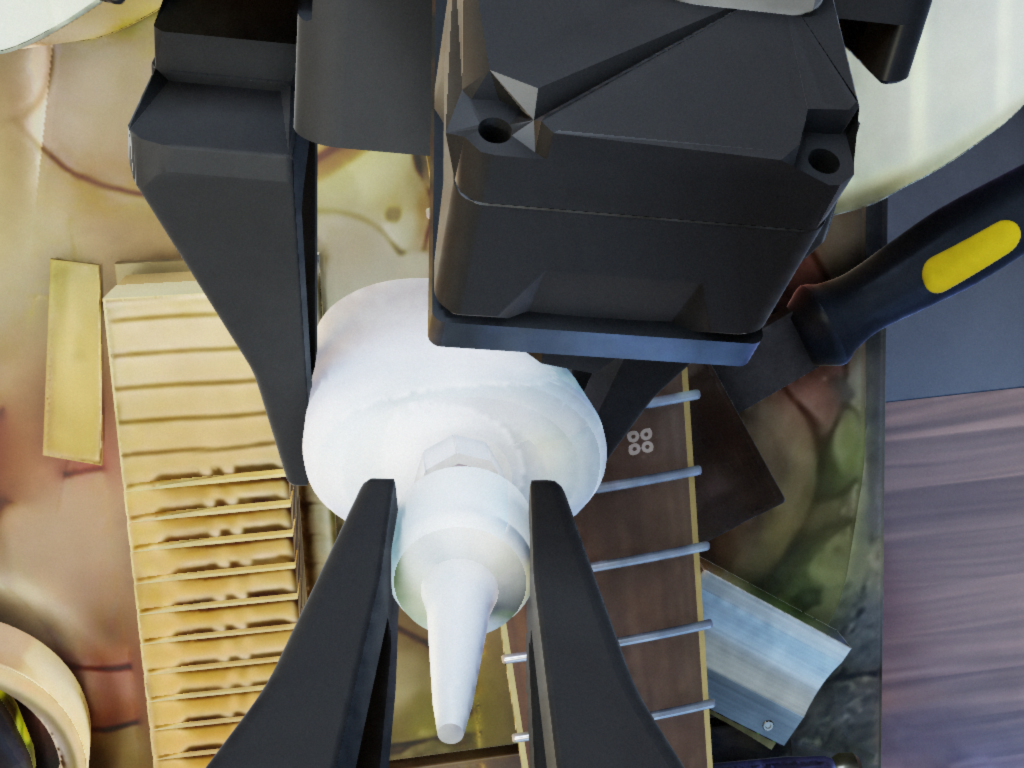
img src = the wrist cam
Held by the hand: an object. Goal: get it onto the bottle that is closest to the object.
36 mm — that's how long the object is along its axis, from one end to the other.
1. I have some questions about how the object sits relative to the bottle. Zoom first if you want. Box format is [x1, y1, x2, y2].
[170, 268, 670, 768]
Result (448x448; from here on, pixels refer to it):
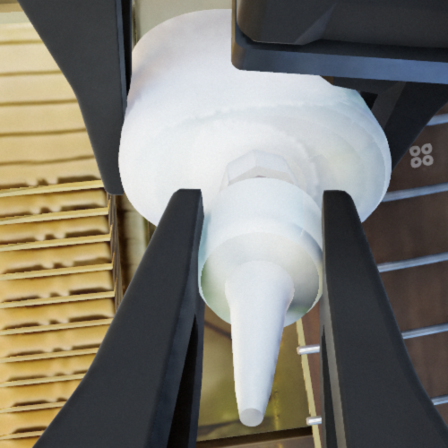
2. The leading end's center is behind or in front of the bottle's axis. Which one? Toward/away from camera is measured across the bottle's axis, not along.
In front
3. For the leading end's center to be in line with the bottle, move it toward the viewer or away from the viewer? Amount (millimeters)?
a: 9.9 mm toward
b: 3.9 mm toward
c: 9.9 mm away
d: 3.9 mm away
d
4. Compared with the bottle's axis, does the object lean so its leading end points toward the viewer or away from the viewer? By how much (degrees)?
Toward, 8°
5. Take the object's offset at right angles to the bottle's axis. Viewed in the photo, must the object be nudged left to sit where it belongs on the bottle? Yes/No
No
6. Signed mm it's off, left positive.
0.7 mm
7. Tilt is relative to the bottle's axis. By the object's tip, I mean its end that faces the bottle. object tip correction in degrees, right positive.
-8
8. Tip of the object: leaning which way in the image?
Right
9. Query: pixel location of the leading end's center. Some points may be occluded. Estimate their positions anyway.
(263, 232)
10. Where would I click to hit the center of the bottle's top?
(262, 204)
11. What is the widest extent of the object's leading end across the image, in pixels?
125 px
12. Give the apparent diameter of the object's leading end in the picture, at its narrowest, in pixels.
106 px
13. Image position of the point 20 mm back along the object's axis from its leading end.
(257, 325)
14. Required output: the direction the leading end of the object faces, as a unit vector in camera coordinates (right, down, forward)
[0.00, -0.42, 0.91]
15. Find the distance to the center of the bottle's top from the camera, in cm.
16.3 cm
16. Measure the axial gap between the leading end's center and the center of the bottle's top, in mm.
19.6 mm
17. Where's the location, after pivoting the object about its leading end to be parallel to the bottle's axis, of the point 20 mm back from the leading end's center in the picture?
(277, 300)
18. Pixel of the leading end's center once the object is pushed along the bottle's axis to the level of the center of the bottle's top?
(252, 181)
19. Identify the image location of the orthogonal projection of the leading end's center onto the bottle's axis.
(273, 258)
